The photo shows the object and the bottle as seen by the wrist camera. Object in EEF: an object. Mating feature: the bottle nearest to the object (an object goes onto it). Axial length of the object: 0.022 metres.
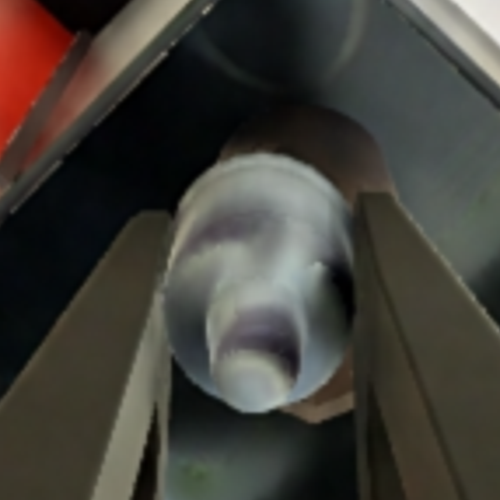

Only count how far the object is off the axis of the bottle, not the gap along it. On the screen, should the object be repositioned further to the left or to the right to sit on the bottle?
It should be repositioned further to the right.

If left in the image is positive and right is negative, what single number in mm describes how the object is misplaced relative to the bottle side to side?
+4 mm

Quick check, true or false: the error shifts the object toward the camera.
True

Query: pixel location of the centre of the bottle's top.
[315, 352]

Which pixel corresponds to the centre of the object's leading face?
[265, 245]

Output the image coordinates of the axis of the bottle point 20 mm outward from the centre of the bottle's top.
[324, 492]

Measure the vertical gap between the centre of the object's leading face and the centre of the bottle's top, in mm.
1

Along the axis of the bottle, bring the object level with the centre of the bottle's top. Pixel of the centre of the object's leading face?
[265, 240]
